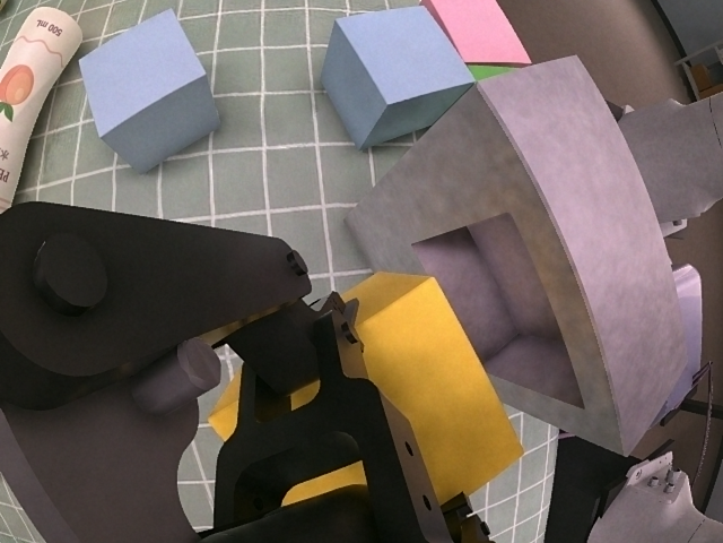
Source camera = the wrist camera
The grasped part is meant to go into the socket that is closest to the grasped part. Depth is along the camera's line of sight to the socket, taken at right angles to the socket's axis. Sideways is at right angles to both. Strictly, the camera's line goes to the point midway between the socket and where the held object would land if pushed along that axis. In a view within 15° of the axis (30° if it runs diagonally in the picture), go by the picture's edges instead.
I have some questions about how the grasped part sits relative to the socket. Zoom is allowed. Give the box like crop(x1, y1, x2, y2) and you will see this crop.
crop(290, 80, 660, 450)
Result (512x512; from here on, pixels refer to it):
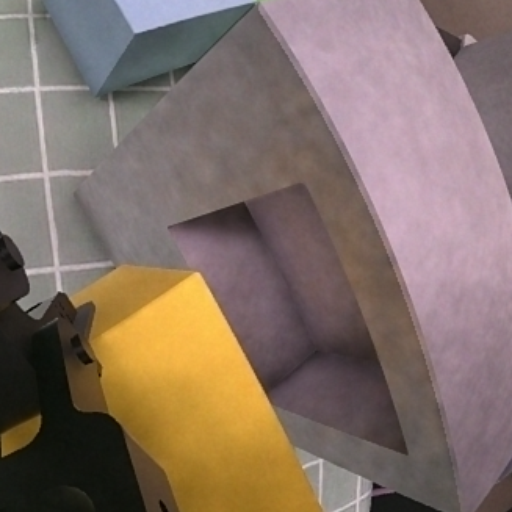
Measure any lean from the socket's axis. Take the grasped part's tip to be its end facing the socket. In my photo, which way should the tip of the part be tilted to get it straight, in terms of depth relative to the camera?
Away from the camera
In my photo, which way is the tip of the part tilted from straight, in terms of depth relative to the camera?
Toward the camera
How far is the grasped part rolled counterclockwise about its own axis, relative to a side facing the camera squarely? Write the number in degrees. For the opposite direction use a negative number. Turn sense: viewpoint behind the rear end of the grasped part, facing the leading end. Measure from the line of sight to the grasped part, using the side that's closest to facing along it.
-25
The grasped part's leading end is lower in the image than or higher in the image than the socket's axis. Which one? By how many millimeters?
0.6 mm lower
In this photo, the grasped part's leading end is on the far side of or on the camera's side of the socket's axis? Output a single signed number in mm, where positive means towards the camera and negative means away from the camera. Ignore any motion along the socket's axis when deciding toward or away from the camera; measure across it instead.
-6.6
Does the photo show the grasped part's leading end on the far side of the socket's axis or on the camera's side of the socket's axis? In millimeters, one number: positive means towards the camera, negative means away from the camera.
-6.6
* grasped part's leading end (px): [214, 375]
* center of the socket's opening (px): [276, 325]
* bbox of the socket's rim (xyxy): [166, 181, 412, 456]
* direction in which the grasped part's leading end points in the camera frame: [0.84, -0.53, 0.12]
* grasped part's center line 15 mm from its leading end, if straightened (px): [171, 406]
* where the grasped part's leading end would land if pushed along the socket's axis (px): [269, 333]
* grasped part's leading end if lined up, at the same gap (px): [219, 369]
